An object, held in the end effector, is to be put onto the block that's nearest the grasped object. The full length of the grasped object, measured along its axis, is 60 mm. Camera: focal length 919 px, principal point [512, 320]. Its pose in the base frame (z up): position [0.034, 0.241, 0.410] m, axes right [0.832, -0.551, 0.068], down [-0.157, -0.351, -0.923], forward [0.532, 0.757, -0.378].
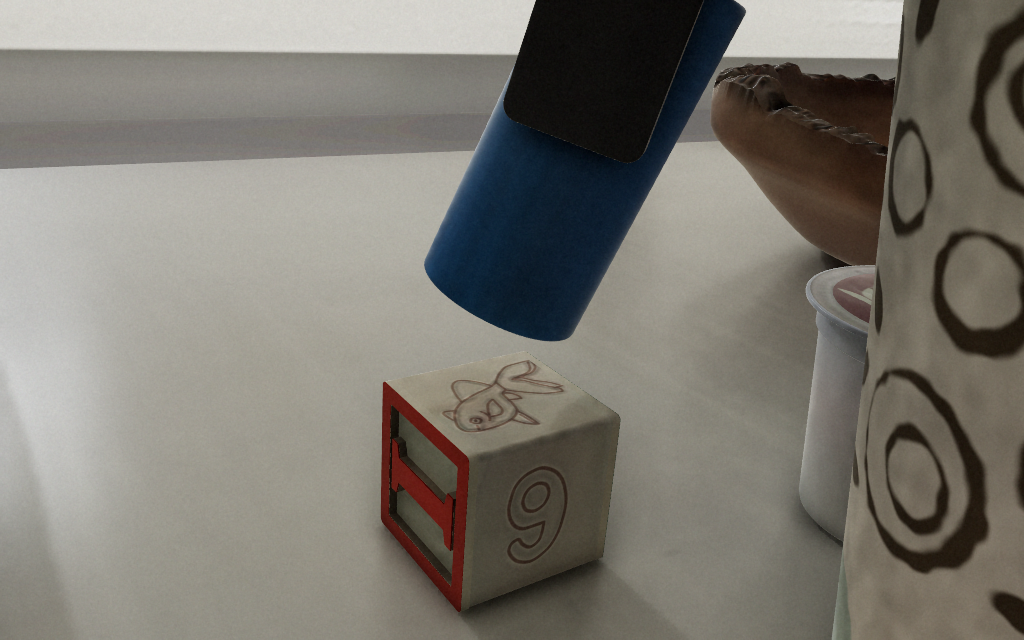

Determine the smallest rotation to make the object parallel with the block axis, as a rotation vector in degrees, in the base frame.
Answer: [-12, -18, 0]
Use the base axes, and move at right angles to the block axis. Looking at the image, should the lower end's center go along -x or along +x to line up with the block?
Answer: -x
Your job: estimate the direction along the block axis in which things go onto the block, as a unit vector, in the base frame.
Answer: [0.00, 0.00, -1.00]
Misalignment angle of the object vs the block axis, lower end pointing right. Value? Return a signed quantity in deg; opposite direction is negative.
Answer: -22
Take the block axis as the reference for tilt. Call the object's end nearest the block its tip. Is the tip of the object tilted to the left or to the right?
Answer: The tip is tilted to the left.
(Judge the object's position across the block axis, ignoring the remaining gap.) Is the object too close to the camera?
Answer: No.
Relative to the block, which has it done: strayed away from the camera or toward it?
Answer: away
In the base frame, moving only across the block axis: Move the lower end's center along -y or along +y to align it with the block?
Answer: -y
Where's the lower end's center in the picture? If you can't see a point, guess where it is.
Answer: [498, 297]
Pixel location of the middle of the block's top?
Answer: [499, 396]
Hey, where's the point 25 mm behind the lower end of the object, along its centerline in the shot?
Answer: [562, 170]
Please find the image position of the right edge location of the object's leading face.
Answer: [572, 330]
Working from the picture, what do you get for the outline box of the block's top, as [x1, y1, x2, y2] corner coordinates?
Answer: [381, 349, 622, 458]
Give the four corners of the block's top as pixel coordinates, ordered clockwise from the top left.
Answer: [381, 378], [523, 349], [622, 415], [469, 458]
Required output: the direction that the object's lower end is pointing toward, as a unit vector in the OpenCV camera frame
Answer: [-0.43, 0.84, 0.34]
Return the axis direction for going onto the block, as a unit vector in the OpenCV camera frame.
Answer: [-0.07, 0.92, 0.38]
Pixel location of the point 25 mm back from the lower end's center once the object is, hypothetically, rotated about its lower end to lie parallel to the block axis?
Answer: [508, 156]
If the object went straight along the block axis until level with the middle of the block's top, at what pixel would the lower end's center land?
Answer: [493, 371]
